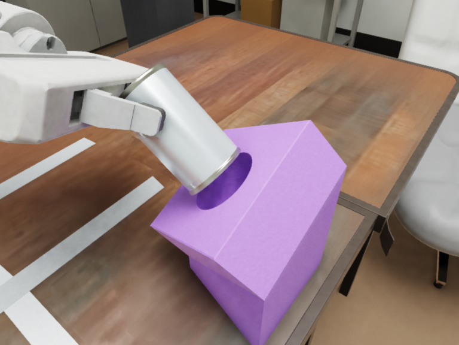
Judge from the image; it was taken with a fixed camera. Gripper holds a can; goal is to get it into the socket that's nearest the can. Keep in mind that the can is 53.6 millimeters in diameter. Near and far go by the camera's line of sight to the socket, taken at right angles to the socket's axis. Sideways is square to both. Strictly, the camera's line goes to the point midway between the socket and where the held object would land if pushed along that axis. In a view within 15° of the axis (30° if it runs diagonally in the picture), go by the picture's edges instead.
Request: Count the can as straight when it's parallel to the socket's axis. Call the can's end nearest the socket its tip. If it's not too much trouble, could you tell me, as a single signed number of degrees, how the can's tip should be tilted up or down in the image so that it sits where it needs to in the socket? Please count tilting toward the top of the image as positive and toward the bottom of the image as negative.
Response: +3°
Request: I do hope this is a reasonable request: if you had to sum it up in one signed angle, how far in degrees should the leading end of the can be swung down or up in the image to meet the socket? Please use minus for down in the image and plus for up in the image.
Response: +3°
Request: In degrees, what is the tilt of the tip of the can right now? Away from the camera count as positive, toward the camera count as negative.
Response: -16°
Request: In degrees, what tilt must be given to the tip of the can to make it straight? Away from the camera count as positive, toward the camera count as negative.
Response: +16°
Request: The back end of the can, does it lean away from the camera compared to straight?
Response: Yes
